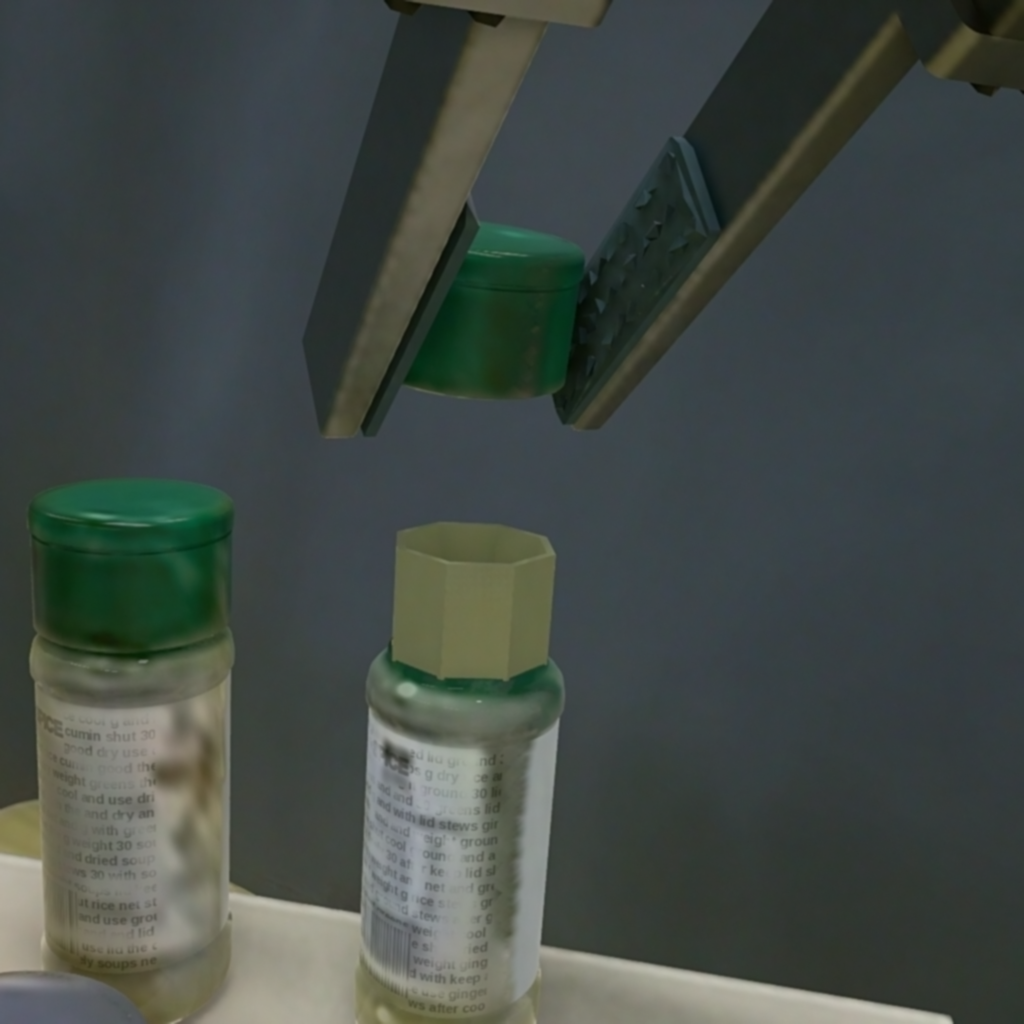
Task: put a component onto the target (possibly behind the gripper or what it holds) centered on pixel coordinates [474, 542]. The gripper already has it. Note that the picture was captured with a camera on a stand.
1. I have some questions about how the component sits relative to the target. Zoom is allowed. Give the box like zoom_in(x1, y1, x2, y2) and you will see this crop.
zoom_in(190, 90, 730, 630)
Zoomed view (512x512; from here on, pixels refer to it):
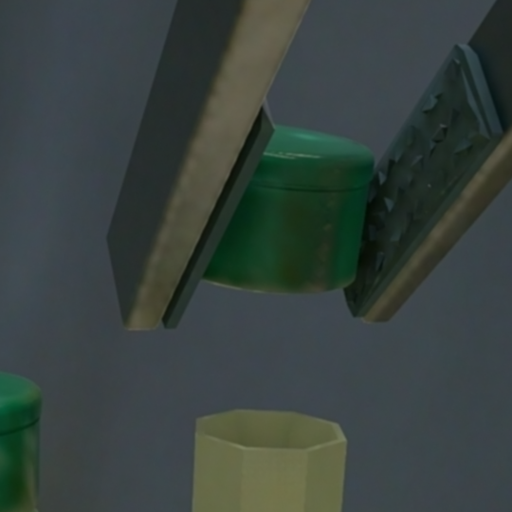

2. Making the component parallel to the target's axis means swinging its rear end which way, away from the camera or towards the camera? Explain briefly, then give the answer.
If it were straight, the component would be seen about 83° from end-on
It's seen about 75° from end-on
Its rear end leans 83 - 75 = 8° towards the camera, so its leading end points away from the camera
Answer: Away

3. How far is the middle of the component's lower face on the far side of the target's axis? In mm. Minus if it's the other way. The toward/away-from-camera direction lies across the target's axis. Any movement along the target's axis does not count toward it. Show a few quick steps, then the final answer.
Leading end at (260, 266), target at (270, 428)
Gap along the axis ≈ 29.2 mm
Pushed straight on, it lands at (252, 422)
Its miss has a component of 5.2 px away from the camera
Scale that way ≈ 1.43 px/mm
Offset = 5.2 / 1.43 = 3.6 mm
Answer: 3.6

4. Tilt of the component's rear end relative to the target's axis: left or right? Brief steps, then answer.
Leading end at (260, 266)
20 mm back along its center line: (273, 154)
If it were straight, that would be at (266, 152)
The difference has a component of 7.2 px right
At about 5.74 px/mm, that's 7.2 / 5.74 = 1.3 mm
Its rear end leans asin(1.3 / 20) = 4° that way, so its leading end points left
Answer: Right
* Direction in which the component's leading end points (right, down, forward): [-0.13, 0.92, 0.37]
